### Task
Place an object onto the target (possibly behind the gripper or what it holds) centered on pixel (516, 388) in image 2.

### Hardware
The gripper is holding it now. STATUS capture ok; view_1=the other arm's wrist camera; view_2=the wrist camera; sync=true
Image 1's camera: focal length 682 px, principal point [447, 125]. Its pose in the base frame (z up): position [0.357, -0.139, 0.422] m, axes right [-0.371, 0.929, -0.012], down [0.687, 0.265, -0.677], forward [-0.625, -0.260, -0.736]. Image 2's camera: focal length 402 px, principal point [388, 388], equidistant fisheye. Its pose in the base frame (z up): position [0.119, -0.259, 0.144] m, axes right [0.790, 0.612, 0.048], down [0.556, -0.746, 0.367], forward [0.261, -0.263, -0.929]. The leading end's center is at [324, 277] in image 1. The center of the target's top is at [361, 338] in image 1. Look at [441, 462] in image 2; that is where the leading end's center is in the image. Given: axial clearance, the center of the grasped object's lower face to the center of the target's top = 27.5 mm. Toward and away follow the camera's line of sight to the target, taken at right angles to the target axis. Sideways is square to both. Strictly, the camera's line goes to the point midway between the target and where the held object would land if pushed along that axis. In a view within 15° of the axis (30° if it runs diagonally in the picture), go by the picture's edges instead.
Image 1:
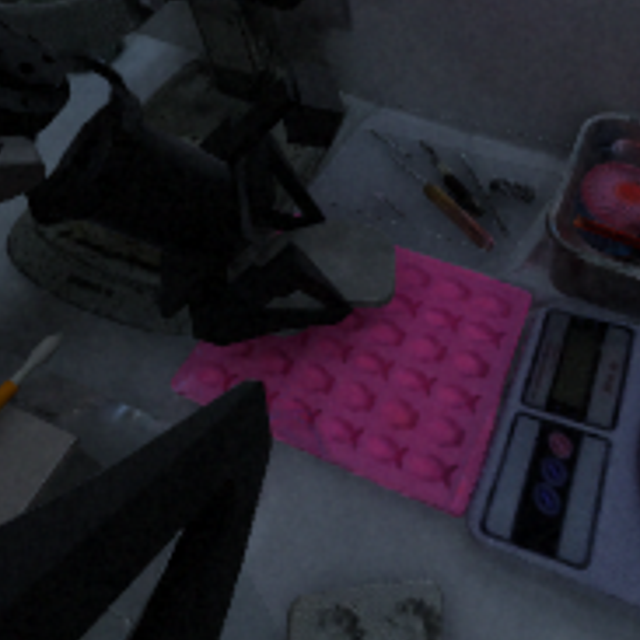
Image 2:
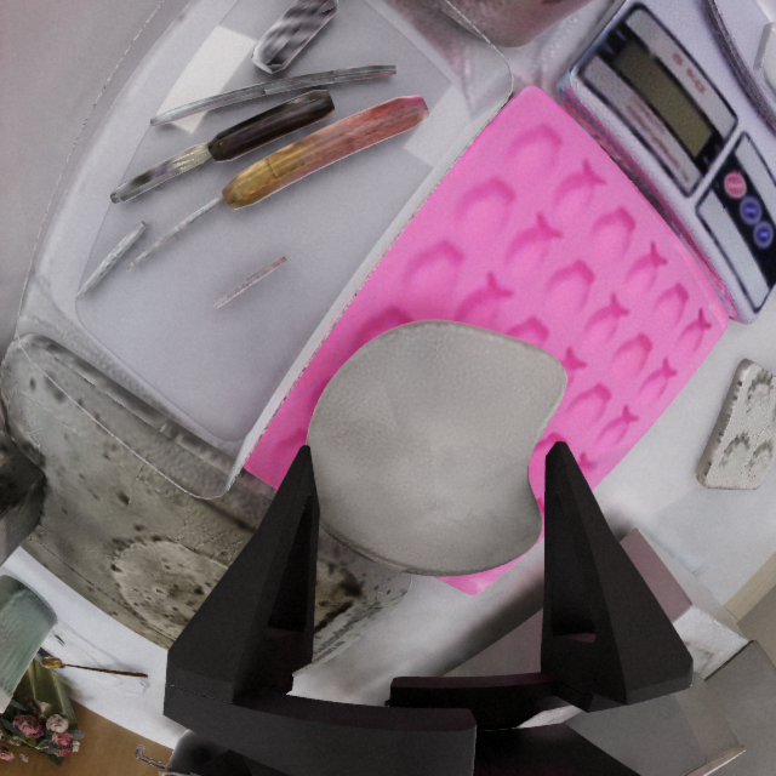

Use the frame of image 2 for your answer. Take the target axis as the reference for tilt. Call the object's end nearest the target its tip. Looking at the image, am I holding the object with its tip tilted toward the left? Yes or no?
No
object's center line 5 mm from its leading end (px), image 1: [323, 272]
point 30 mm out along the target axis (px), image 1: [356, 316]
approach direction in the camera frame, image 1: [0.01, 0.68, 0.74]
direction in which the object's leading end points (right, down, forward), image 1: [0.07, 0.77, 0.63]
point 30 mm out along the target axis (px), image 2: [547, 422]
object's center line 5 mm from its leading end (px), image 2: [441, 471]
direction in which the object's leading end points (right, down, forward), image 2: [0.10, -0.39, 0.92]
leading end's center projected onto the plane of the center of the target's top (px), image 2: [429, 424]
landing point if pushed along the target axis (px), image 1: [330, 298]
